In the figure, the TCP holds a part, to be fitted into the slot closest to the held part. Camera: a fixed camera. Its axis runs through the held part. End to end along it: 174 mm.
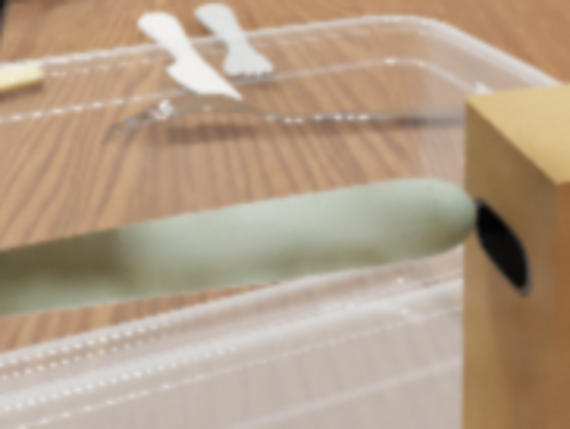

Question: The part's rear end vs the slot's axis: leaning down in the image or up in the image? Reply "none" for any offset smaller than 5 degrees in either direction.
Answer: none

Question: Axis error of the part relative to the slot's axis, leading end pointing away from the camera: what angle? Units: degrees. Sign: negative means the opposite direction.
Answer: 0.6

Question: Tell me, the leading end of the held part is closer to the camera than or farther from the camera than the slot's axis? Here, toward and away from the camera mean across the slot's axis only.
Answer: farther

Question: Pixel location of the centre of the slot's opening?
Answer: (500, 245)

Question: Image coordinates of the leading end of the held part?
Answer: (472, 207)

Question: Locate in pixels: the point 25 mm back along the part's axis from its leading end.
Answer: (323, 231)

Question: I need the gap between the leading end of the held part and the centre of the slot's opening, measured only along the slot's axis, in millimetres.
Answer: 3

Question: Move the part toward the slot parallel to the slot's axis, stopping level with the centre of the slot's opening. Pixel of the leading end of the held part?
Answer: (489, 204)

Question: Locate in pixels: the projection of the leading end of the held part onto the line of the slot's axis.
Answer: (483, 248)
